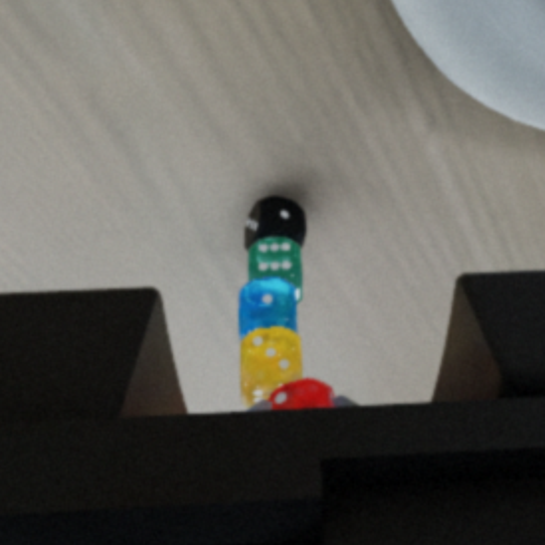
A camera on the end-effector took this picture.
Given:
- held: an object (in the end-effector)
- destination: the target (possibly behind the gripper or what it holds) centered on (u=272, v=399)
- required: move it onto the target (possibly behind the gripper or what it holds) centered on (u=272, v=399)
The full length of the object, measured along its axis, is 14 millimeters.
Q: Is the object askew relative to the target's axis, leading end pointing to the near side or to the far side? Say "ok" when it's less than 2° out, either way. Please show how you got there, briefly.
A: If it were straight, the object would be seen about 62° from end-on
It's seen about 49° from end-on
Its rear end leans 62 - 49 = 13° to the near side, so its leading end points to the far side
Answer: far side
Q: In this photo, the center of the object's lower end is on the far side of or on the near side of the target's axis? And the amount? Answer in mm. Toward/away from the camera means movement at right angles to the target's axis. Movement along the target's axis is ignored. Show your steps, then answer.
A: Leading end at (304, 401), target at (272, 399)
Gap along the axis ≈ 4.1 mm
Pushed straight on, it lands at (303, 382)
Its miss has a component of 14.9 px to the near side
Scale that way ≈ 2.44 px/mm
Offset = 14.9 / 2.44 = 6.1 mm
Answer: near side, 6.1 mm
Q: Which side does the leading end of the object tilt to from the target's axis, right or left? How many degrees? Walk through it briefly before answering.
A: Leading end at (304, 401)
10 mm back along its center line: (305, 443)
If it were straight, that would be at (306, 449)
The difference has a component of 0.7 px left
At about 4.94 px/mm, that's 0.7 / 4.94 = 0.1 mm
Its rear end leans asin(0.1 / 10) = 1° that way, so its leading end points right
Answer: right, 1°
